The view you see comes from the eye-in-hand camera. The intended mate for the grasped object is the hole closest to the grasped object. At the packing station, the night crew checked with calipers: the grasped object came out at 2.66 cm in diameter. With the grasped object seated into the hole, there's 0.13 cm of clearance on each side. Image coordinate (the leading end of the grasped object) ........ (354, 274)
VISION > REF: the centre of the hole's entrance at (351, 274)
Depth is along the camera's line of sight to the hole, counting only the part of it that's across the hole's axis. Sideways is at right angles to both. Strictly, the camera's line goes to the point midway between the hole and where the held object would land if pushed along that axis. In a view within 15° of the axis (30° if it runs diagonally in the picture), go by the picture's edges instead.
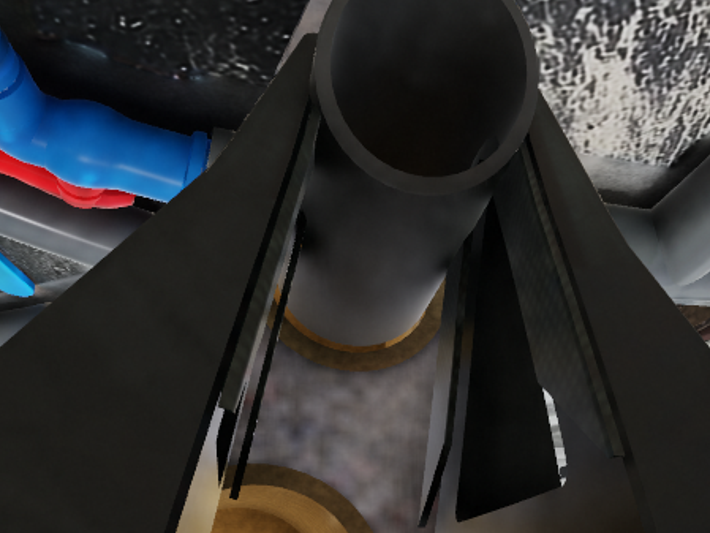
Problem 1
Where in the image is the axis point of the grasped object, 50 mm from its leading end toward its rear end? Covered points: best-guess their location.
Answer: (424, 82)

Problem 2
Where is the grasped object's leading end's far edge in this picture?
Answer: (385, 217)

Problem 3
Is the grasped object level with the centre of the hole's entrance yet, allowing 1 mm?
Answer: no

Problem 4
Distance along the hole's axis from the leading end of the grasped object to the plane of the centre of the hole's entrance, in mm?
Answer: 3.9 mm

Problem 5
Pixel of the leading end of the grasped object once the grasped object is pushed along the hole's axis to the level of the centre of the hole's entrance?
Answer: (349, 283)

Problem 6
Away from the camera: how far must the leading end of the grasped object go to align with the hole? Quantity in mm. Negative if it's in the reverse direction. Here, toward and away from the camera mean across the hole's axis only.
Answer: 1.7

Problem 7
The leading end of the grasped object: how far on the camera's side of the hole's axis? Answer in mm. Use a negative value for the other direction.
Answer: 1.7
